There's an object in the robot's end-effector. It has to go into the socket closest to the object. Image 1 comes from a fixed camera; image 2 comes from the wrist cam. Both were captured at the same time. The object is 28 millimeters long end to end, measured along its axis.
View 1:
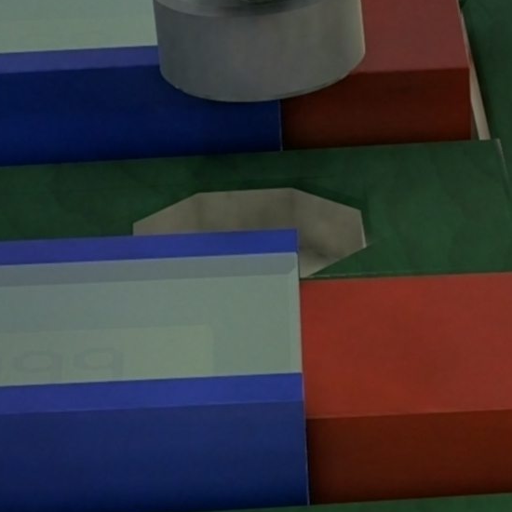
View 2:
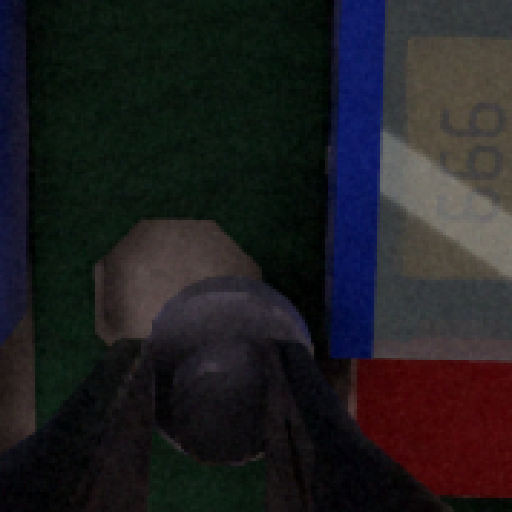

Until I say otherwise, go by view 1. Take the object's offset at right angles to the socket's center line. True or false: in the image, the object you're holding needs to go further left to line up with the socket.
True

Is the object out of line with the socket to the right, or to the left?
right

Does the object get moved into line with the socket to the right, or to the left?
left

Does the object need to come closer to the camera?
Yes.

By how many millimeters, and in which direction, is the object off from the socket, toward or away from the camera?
10.0 mm away from the camera

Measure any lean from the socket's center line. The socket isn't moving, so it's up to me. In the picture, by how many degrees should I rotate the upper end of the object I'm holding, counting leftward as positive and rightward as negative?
-3°

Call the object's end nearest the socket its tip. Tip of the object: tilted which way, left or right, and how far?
3° to the right

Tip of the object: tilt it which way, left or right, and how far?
3° to the left
